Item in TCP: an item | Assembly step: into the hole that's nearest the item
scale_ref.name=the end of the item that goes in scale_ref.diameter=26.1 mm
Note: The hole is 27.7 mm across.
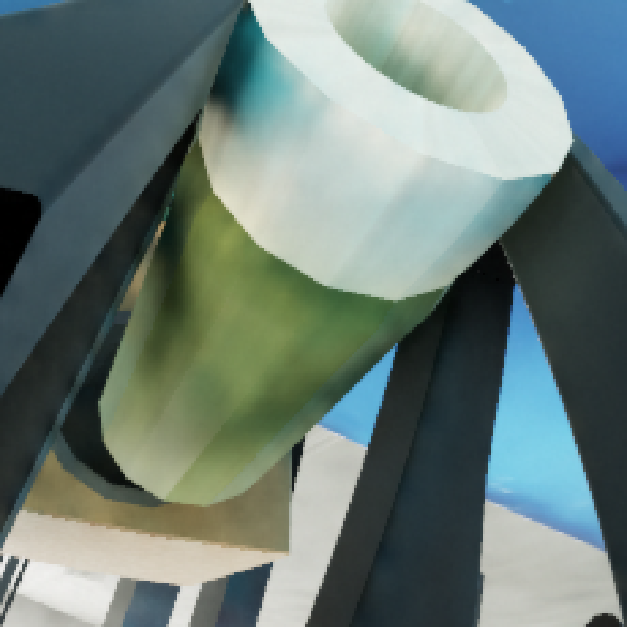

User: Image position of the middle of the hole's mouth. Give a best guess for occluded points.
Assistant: [139, 403]

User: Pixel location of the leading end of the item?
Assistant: [189, 418]

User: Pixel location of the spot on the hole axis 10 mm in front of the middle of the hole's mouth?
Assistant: [163, 378]

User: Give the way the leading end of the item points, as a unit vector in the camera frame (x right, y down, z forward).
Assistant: [-0.23, 0.61, 0.76]

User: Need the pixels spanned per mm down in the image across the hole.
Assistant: 6.0

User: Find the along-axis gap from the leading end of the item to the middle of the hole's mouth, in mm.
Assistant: 8.3

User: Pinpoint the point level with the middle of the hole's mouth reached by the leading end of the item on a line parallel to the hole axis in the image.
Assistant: [168, 437]

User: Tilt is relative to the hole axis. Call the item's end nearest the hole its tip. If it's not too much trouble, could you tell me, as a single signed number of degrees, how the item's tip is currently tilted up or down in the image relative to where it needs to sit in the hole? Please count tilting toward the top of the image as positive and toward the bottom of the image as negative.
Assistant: -3.2°

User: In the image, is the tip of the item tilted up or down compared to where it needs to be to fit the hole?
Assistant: down

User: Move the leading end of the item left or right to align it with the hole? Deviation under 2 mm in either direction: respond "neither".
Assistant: left

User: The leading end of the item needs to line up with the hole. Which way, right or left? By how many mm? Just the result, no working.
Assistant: 4.7 mm left

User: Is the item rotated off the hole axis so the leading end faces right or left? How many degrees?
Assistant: 7.4° right

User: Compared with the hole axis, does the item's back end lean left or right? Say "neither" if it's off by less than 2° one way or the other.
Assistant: left

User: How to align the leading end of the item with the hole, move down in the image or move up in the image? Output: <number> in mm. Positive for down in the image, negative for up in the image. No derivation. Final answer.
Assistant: -4.8
